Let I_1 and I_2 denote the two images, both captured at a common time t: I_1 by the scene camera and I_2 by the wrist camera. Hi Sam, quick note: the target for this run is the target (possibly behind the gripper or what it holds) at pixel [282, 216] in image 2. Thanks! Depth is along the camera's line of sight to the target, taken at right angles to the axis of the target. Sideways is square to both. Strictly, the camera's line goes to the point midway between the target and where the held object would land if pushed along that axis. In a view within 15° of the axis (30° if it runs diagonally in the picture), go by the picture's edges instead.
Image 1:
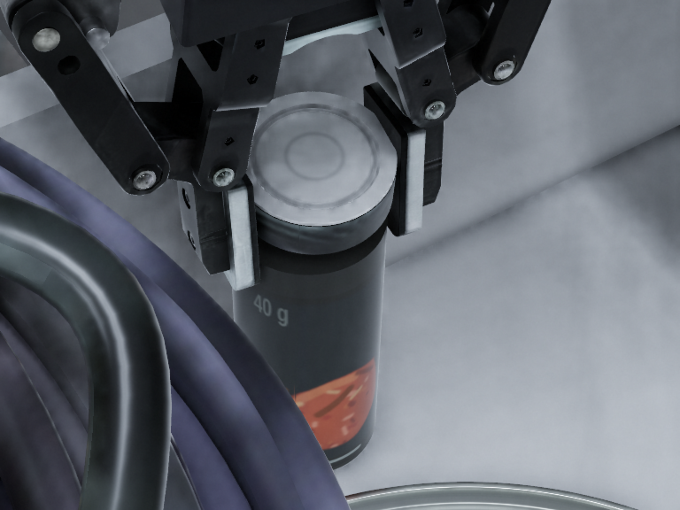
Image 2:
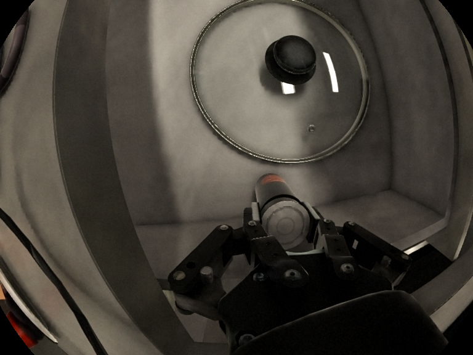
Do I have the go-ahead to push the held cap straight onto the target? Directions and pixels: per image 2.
Not yet. Tilt the held cap's rear end 4° to the left and 7° further from the camera, pivoting on its leading end. Move the held cap 1.7 mm to the right. Then slide it straight on.
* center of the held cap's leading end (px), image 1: [312, 187]
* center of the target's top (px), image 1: [308, 214]
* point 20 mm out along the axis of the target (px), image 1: [308, 158]
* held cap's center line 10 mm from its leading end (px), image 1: [314, 162]
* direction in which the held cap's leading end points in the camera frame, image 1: [-0.05, 0.55, 0.83]
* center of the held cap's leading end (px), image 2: [282, 221]
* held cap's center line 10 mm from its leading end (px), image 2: [284, 225]
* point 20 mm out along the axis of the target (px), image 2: [286, 226]
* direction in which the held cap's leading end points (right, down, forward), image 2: [0.03, -0.09, 1.00]
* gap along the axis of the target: 8.6 mm
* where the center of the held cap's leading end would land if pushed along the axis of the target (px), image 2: [280, 216]
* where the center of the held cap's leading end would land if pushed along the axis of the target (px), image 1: [312, 210]
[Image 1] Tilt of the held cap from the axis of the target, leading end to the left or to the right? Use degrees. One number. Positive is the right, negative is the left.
-2
